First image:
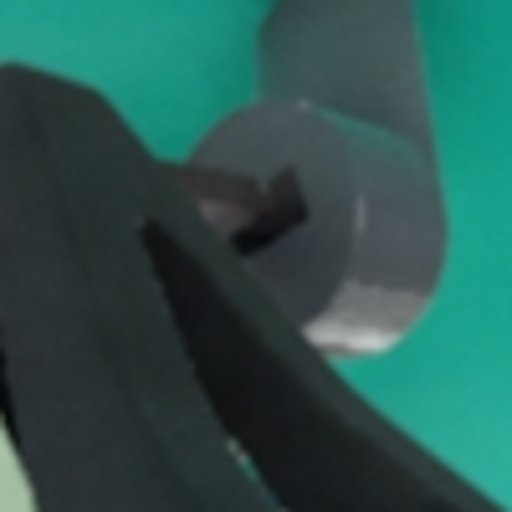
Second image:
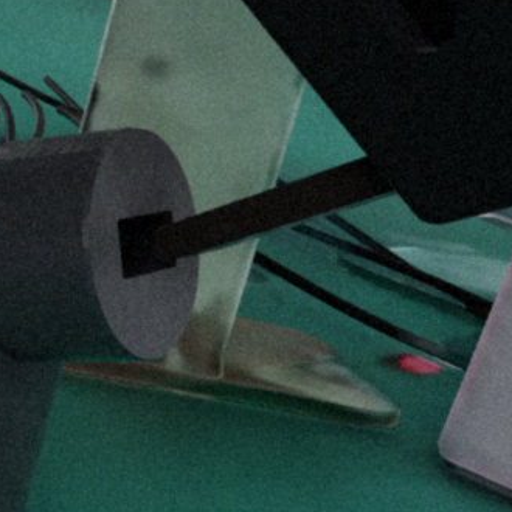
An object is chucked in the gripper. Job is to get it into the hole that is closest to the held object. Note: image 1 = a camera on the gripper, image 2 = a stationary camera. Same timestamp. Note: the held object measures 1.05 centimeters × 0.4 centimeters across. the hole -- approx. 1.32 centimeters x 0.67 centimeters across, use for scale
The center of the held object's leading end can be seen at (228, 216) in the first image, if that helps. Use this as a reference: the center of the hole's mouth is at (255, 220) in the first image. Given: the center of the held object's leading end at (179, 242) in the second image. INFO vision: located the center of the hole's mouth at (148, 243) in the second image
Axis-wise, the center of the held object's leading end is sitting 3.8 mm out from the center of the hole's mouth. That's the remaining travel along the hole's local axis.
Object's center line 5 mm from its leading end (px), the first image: (206, 213)
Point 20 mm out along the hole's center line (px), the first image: (121, 186)
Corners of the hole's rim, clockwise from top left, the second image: (117, 219), (171, 209), (176, 266), (123, 280)
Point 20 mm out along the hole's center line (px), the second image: (313, 233)
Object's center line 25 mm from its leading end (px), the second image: (368, 180)
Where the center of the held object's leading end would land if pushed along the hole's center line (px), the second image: (150, 244)
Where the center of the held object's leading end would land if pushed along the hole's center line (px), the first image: (252, 221)

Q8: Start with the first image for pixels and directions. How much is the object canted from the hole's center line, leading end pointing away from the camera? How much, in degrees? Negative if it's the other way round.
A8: 16

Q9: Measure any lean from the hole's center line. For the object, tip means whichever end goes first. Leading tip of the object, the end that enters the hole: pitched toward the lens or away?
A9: Away

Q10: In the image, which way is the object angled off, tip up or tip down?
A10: Tip up

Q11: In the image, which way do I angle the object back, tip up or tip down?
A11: Tip down

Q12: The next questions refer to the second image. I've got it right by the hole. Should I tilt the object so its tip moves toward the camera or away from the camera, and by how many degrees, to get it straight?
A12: Tip toward the camera, 12°

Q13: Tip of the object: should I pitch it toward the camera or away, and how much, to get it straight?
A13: Toward, 12°
